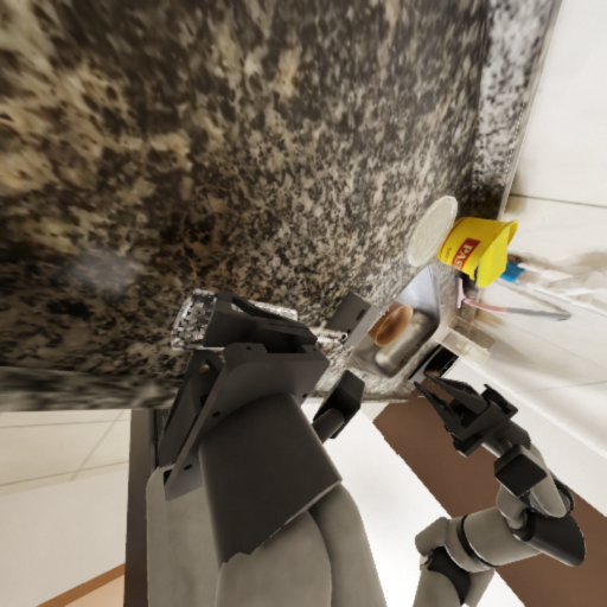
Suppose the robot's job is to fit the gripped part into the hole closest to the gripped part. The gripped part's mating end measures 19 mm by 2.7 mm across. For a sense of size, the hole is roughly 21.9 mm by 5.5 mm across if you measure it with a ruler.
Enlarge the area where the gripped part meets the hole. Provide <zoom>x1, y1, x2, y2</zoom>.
<zoom>280, 280, 400, 400</zoom>
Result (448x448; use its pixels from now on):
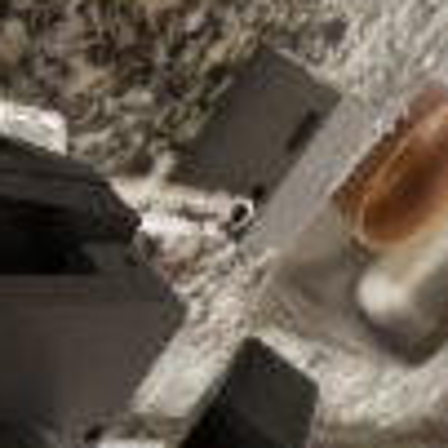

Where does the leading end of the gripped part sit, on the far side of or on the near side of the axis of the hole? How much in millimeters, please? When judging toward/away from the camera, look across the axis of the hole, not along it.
Unclear from this view: somewhere between 7.0 mm to the near side and 3.0 mm to the far side. I'd look again from closer, or from another side.

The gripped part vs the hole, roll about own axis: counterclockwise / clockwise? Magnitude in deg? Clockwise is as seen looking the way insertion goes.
Hard to tell from this view: probably between 14.0 degrees clockwise and 14.0 degrees counterclockwise. A closer look or another angle would help.

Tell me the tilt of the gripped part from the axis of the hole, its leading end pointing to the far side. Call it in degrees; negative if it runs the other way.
-2.4
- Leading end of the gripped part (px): x=250, y=216
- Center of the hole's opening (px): x=249, y=205
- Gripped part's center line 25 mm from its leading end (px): x=216, y=212
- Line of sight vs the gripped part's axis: 33.4 degrees

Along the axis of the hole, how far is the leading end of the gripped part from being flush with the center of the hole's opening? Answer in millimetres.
Hard to tell at this size: roughly 0 to 15 mm. A closer look would help.
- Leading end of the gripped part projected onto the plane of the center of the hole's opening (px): x=252, y=216
